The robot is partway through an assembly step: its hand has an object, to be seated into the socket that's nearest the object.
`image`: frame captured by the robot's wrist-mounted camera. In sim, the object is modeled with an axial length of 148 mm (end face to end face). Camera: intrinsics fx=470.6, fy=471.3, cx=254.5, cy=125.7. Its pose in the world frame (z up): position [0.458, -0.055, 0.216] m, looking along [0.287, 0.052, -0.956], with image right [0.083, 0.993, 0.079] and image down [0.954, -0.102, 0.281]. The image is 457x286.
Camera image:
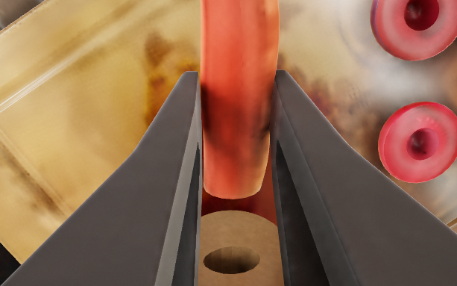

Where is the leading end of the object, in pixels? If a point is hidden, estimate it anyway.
x=234, y=188

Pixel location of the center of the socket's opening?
x=231, y=259

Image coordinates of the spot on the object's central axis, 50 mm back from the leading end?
x=239, y=59

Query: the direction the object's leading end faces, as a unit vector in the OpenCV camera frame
[-0.05, 0.60, 0.79]

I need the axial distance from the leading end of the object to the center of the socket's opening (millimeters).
26 mm

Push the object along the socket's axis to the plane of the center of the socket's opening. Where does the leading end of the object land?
x=232, y=245

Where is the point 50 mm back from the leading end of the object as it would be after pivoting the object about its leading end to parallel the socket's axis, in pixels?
x=240, y=24

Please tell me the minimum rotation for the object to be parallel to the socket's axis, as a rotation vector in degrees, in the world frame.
[-2, -13, -1]

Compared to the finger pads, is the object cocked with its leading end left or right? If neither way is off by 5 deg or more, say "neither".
neither

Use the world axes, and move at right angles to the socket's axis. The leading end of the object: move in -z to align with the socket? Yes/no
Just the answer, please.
No

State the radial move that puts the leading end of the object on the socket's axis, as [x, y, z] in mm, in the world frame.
[2.0, -0.6, 4.7]

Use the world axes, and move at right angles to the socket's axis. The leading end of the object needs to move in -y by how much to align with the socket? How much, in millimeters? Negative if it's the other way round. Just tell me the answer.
1

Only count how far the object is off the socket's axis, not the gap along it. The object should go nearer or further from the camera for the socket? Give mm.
Nearer, 5 mm.

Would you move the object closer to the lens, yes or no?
Yes

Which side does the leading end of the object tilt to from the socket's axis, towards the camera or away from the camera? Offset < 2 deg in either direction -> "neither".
Away
